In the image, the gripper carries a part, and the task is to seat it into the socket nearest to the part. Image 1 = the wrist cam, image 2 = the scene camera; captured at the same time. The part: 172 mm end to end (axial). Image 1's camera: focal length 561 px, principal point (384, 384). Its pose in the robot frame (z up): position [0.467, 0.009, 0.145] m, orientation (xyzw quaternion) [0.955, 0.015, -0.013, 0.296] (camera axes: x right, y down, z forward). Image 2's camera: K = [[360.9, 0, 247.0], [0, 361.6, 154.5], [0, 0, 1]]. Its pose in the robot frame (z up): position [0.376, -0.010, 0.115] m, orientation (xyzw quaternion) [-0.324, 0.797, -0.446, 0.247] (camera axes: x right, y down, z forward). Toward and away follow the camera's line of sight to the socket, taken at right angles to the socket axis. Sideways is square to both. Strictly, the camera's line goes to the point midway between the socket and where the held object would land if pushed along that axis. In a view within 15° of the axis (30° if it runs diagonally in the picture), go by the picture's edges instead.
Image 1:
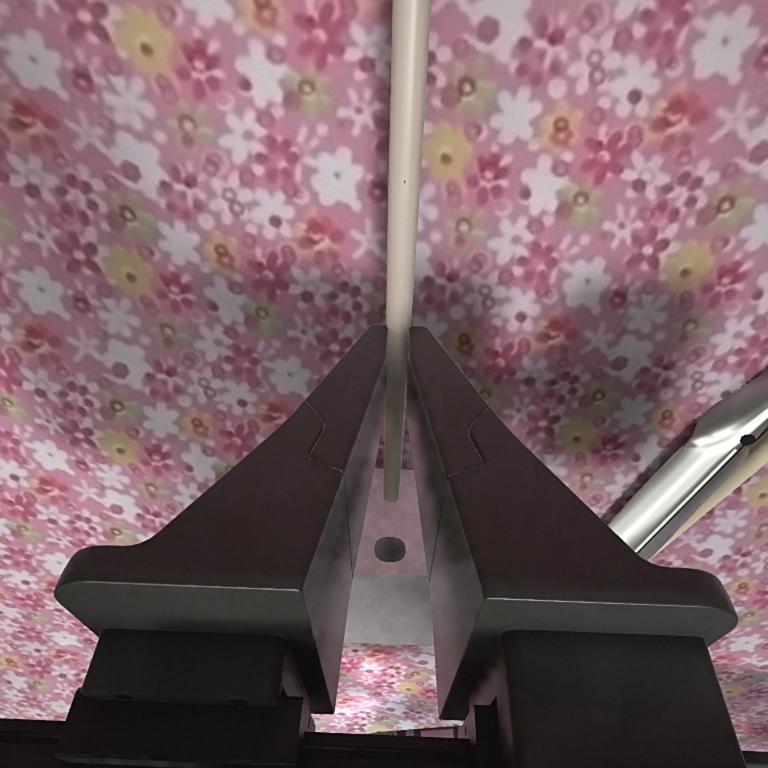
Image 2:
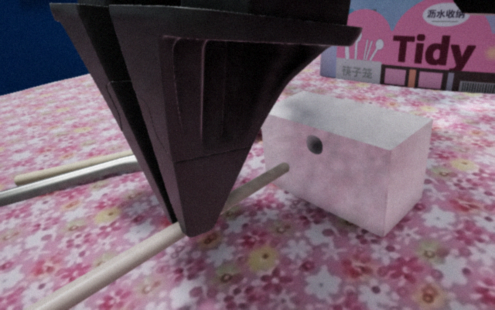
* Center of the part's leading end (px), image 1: (391, 497)
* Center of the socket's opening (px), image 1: (389, 549)
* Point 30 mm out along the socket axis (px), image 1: (393, 473)
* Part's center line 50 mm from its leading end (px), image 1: (397, 339)
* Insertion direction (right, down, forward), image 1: [-0.02, 0.82, 0.57]
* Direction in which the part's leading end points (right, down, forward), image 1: [-0.02, 0.82, 0.57]
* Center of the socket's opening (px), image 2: (314, 144)
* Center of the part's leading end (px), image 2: (286, 166)
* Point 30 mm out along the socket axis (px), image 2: (267, 172)
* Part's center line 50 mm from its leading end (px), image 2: (188, 224)
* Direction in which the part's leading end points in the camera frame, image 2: [0.74, -0.39, 0.55]
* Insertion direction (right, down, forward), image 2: [0.74, -0.39, 0.55]
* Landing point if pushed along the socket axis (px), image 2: (314, 149)
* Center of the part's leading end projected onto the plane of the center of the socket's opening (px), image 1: (389, 543)
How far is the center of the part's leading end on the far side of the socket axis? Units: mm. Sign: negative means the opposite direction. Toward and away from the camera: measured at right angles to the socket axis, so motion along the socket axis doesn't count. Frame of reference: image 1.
2.2
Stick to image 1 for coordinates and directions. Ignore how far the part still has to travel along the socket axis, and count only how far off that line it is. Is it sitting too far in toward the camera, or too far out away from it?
Too far out away from it
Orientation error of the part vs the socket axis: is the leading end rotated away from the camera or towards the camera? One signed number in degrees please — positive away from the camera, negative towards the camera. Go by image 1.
0
